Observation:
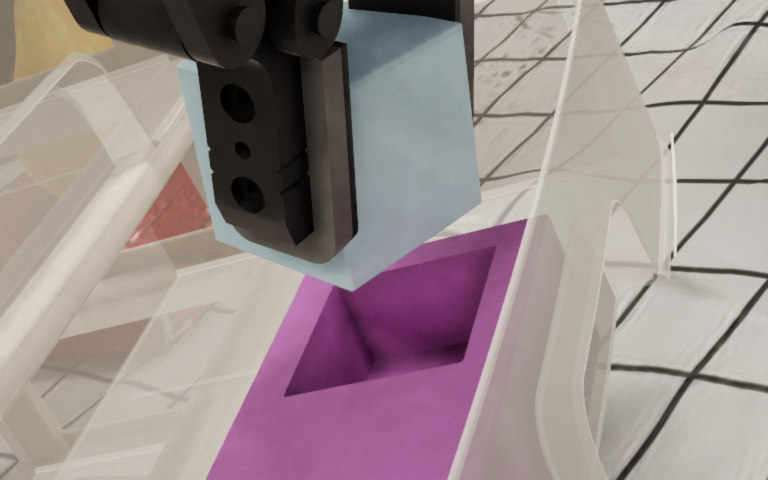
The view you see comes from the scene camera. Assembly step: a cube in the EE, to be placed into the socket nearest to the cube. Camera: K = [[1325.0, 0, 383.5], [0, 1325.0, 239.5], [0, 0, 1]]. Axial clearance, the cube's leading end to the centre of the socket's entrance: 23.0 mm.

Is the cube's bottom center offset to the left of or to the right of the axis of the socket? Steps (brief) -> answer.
Bottom at (348, 222), socket at (392, 319)
Gap along the axis ≈ 23.0 mm
Pushed straight in, it lands at (398, 320)
Its miss has a component of 4.4 px to the right
Scale that way ≈ 5.25 px/mm
Offset = 4.4 / 5.25 = 0.8 mm
=> Right

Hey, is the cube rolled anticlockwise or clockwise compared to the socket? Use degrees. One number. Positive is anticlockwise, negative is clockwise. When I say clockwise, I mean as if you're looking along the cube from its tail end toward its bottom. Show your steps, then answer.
Across its bottom, its midline runs from (280, 266) to (411, 182)
Matched to the socket, that would run from (321, 273) to (373, 177)
So it's rolled about 28° clockwise
=> -28

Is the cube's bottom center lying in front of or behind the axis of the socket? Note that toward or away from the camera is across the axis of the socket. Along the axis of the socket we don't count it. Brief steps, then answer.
Bottom at (348, 222), socket at (392, 319)
Gap along the axis ≈ 23.0 mm
Pushed straight in, it lands at (398, 320)
Its miss has a component of 3.9 px toward the viewer
Scale that way ≈ 2.58 px/mm
Offset = 3.9 / 2.58 = 1.5 mm
=> In front

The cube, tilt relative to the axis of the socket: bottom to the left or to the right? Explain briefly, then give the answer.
Bottom at (348, 222)
10 mm back along its center line: (340, 173)
If it were straight, that would be at (326, 177)
The difference has a component of 14.5 px to the right
At about 5.59 px/mm, that's 14.5 / 5.59 = 2.6 mm
Its tail end leans asin(2.6 / 10) = 15° that way, so its bottom points to the left
=> Left

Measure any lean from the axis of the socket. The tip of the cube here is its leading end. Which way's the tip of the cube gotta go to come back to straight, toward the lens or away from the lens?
Toward

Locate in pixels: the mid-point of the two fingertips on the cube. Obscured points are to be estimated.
(355, 155)

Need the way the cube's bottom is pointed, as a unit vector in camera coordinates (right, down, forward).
[0.13, 0.86, 0.49]
